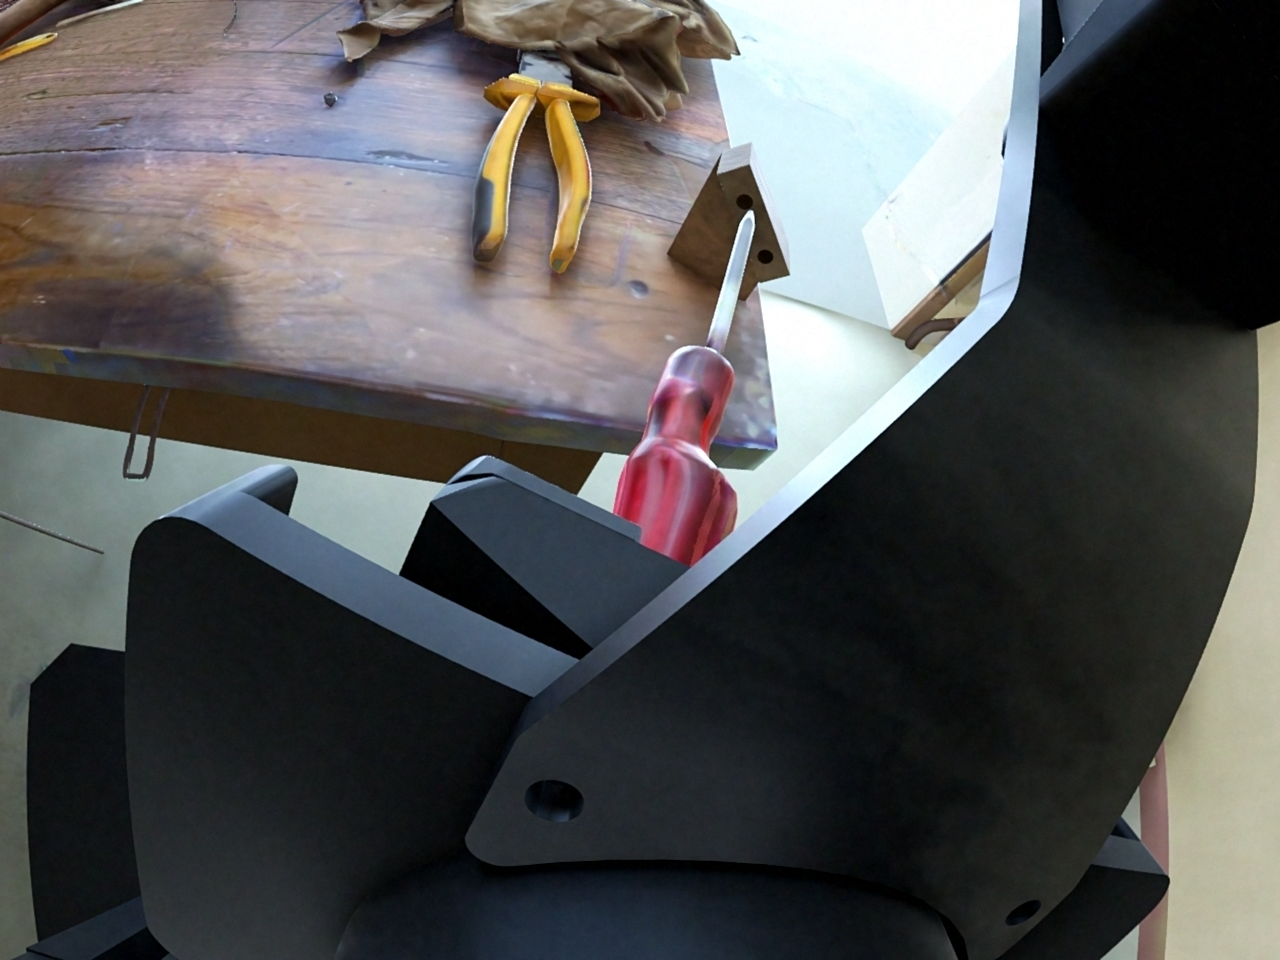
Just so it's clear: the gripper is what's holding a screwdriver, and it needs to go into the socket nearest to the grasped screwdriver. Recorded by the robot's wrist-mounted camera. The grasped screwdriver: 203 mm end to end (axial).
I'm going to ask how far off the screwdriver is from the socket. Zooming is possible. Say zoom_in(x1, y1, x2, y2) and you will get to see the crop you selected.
zoom_in(700, 160, 800, 260)
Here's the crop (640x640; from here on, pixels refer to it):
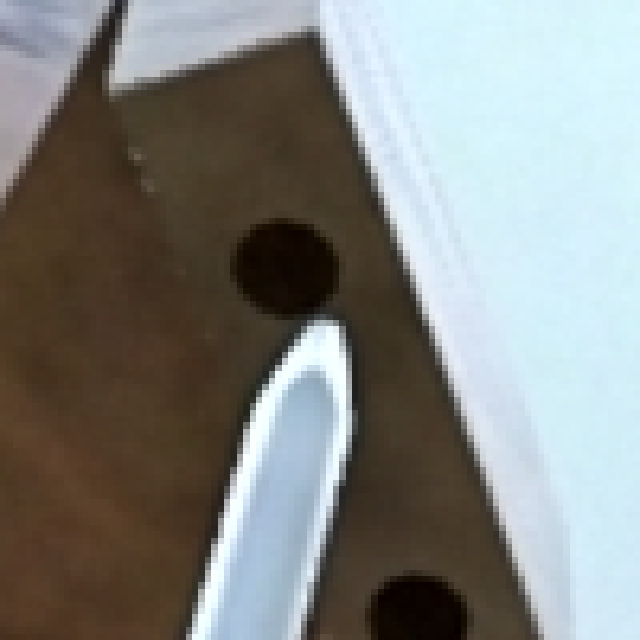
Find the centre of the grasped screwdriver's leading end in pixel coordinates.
[325, 337]
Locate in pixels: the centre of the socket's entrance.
[285, 269]
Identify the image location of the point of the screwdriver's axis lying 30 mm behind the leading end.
[253, 573]
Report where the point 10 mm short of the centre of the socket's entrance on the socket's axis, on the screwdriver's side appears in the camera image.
[280, 322]
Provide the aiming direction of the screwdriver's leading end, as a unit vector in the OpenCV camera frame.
[0.27, -0.77, 0.59]
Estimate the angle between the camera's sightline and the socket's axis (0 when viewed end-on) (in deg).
19 degrees
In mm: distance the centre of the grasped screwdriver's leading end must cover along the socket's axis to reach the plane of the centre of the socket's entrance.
4.7 mm
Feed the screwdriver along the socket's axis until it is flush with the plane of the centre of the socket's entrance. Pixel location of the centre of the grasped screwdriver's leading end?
[327, 312]
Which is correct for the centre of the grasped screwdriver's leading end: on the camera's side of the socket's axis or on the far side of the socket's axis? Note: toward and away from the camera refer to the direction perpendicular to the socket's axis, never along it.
far side
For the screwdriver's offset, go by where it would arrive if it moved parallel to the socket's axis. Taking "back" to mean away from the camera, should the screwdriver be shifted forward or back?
forward
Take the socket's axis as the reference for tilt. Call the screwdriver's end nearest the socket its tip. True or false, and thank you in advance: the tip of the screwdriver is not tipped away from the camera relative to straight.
True
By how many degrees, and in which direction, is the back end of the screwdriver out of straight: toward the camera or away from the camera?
8°, away from the camera
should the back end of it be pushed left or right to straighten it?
right
